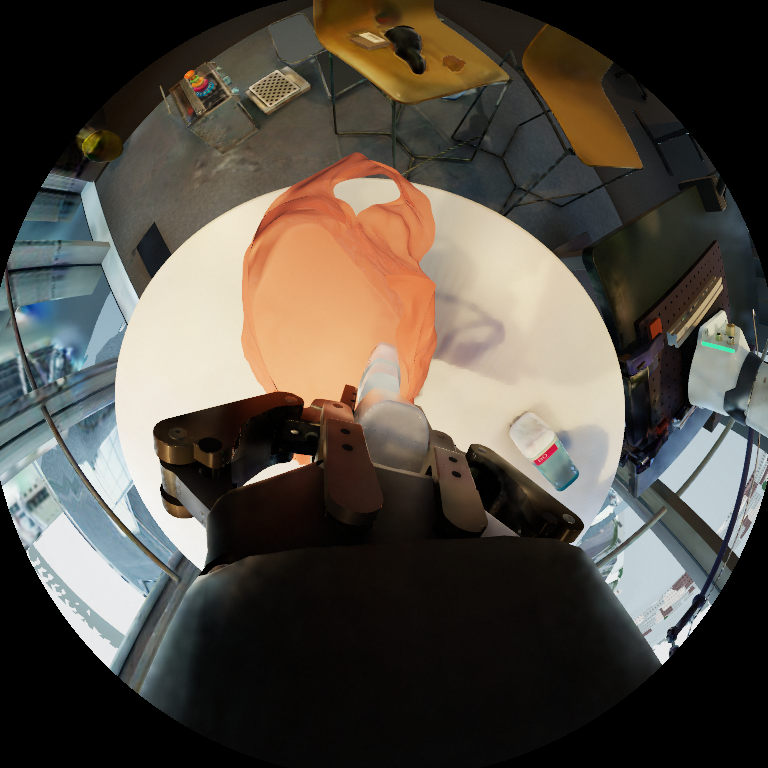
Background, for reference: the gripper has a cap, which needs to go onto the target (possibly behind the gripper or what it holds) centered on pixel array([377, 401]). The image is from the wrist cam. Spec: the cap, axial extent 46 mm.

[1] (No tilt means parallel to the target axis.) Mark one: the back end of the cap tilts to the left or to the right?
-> right

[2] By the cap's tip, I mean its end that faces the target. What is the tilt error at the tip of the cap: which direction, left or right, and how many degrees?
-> Left, 5°

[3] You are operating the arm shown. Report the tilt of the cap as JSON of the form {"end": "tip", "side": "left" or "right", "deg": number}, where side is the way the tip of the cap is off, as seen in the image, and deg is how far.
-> {"end": "tip", "side": "left", "deg": 5}

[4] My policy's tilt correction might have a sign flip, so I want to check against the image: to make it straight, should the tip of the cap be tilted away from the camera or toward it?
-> The tip should be tilted toward the camera.

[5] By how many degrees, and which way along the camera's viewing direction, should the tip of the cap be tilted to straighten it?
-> 14° toward the camera
